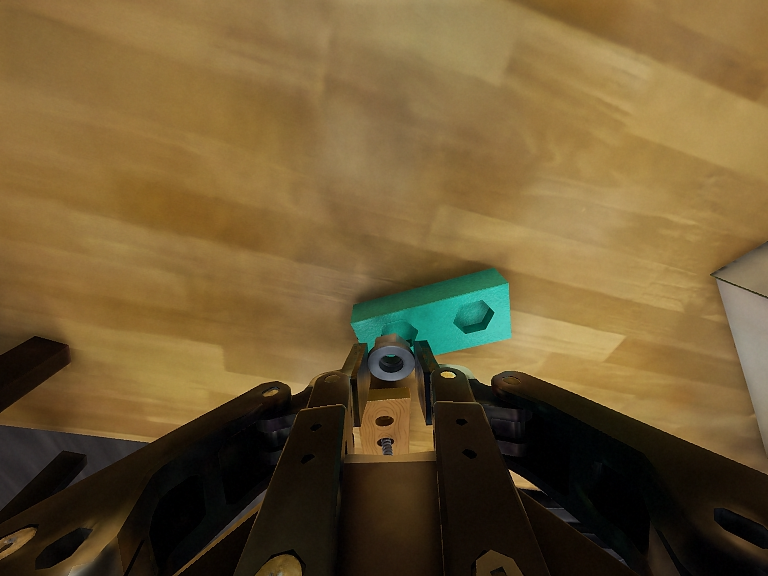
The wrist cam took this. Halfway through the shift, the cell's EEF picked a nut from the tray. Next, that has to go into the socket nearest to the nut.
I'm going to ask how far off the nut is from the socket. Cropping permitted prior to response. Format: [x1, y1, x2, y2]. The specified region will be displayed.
[330, 290, 430, 390]
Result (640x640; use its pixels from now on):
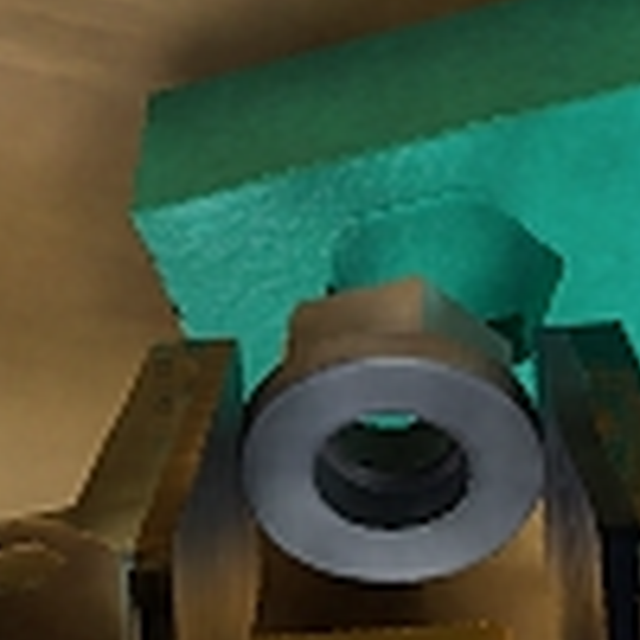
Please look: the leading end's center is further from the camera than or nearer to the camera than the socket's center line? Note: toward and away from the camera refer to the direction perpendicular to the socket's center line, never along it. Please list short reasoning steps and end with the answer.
Leading end at (388,369), socket at (439,292)
Gap along the axis ≈ 17.6 mm
Pushed straight in, it lands at (380,237)
Its miss has a component of 59.3 px nearer to the camera
Scale that way ≈ 8.3 px/mm
Offset = 59.3 / 8.3 = 7.1 mm
=> nearer
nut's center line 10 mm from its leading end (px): (390,457)
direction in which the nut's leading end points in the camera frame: [0.00, -0.48, 0.88]
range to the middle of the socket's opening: 15.5 cm
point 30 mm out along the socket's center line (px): (464,541)
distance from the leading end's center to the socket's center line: 8.8 mm
